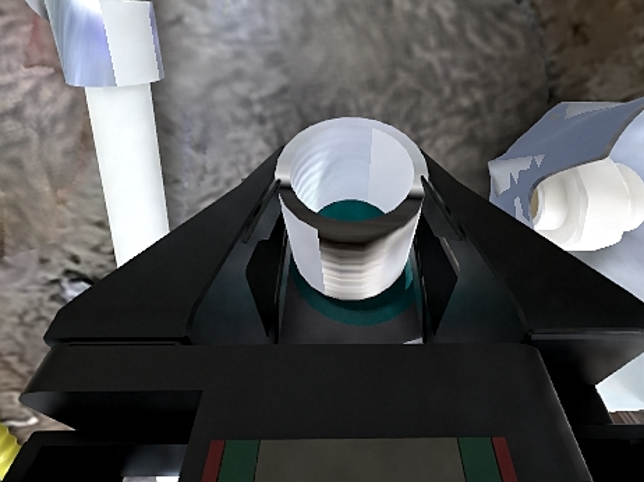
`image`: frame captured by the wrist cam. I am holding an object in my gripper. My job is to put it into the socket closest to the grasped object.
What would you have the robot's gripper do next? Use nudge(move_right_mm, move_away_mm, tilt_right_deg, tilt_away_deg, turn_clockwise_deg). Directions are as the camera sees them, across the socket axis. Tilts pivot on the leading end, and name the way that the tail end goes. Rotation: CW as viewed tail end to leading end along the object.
nudge(3.6, 0.4, 3, 0, 0)
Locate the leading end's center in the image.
(350, 238)
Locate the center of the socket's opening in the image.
(358, 247)
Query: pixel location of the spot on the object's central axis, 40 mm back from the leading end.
(351, 171)
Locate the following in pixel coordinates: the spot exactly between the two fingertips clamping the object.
(350, 162)
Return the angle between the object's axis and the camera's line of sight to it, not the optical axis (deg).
28°
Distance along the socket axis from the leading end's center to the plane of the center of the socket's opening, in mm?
6.6 mm
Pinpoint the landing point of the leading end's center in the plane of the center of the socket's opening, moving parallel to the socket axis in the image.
(349, 247)
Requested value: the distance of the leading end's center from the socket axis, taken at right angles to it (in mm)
3.6 mm
